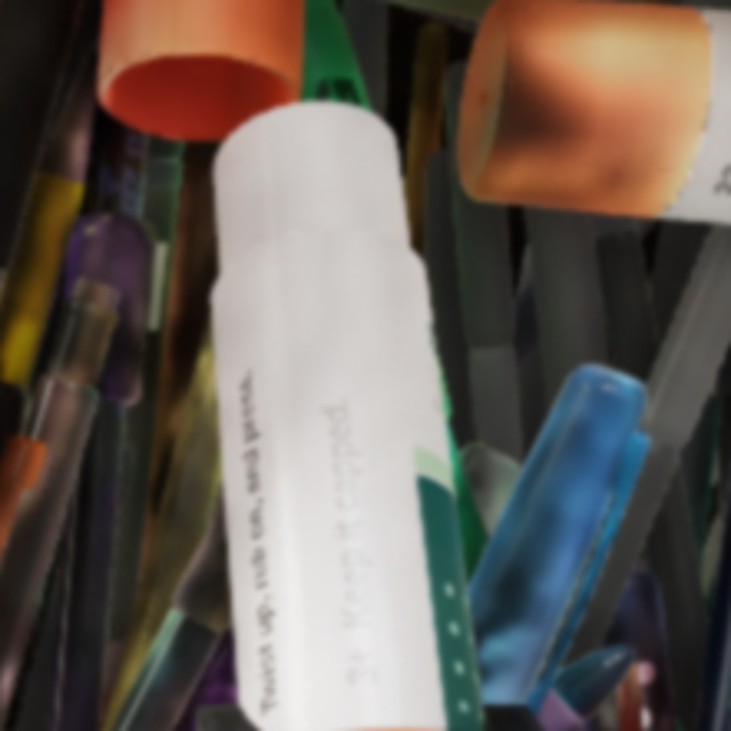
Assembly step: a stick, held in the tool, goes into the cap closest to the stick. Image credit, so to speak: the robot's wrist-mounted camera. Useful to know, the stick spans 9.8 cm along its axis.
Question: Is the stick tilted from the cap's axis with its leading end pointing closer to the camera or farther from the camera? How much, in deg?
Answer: farther, 15°
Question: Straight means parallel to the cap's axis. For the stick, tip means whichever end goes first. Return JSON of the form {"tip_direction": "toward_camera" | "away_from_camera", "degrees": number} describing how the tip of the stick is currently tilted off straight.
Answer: {"tip_direction": "away_from_camera", "degrees": 15}
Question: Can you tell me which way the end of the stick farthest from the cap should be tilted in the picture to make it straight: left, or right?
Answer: Left
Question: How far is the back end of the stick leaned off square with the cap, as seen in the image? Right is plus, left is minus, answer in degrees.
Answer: 6°
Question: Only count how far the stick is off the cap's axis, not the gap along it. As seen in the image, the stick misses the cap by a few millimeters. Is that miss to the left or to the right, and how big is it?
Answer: To the right, 14.0 mm
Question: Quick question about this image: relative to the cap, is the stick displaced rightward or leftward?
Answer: It's displaced rightward.
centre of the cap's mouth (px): (198, 98)
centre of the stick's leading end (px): (304, 163)
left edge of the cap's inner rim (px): (105, 97)
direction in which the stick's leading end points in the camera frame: [-0.04, -0.93, 0.36]
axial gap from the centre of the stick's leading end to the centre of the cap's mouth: 8.6 mm
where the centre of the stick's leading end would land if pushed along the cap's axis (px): (307, 99)
